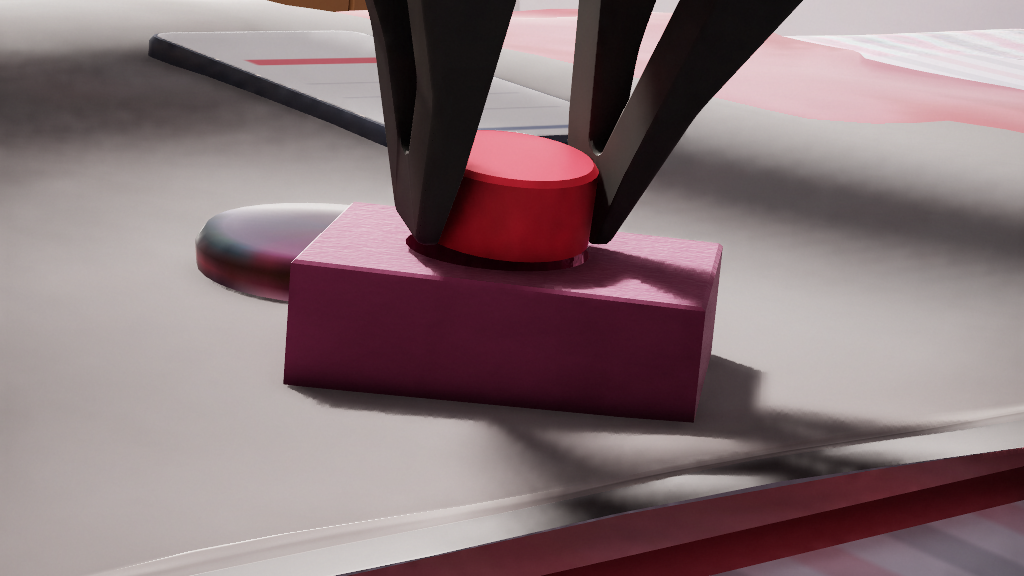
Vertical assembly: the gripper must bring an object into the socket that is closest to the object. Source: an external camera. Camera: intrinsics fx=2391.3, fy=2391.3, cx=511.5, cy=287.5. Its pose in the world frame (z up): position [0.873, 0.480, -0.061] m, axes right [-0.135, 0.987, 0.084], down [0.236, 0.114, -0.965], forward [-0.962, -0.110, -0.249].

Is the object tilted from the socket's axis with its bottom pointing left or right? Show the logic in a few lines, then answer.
Bottom at [502, 231]
10 mm back along its center line: [509, 177]
If it were straight, that would be at [507, 175]
The difference has a component of 2.7 px right
At about 5.84 px/mm, that's 2.7 / 5.84 = 0.5 mm
Its rear end leans asin(0.5 / 10) = 3° that way, so its bottom points left
Answer: left
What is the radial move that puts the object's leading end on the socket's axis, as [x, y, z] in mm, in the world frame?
[-1.6, -0.8, 0.0]
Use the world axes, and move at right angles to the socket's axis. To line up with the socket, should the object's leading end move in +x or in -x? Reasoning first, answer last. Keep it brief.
Move right ≈ -0.6 mm, along [-0.12, 0.99, 0.00]
Move away from the camera ≈ 1.7 mm, along [-0.99, -0.12, 0.00]
x: -0.6 × -0.12 + 1.7 × -0.99 = -1.6 mm
Answer: -x
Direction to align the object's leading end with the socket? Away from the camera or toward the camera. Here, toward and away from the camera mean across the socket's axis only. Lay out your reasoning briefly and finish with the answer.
Bottom at [502, 231], socket at [497, 247]
Gap along the axis ≈ 3.3 mm
Pushed straight in, it lands at [500, 250]
Its miss has a component of 2.3 px toward the camera
Scale that way ≈ 1.35 px/mm
Offset = 2.3 / 1.35 = 1.7 mm
Answer: away
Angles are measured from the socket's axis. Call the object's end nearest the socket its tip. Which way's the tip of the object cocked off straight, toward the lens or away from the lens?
Away
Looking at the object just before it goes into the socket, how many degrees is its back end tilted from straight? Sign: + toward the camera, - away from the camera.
+5°
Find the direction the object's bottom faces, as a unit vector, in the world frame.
[-0.09, -0.06, -0.99]
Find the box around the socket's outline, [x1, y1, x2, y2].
[405, 226, 589, 271]
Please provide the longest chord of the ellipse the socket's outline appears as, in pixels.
185 px
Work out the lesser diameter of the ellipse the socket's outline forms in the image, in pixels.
43 px
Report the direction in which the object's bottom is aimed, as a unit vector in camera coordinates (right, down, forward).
[-0.13, 0.93, 0.34]
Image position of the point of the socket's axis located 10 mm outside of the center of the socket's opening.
[502, 191]
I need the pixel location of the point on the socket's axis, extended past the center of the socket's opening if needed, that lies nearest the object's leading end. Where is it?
[499, 229]
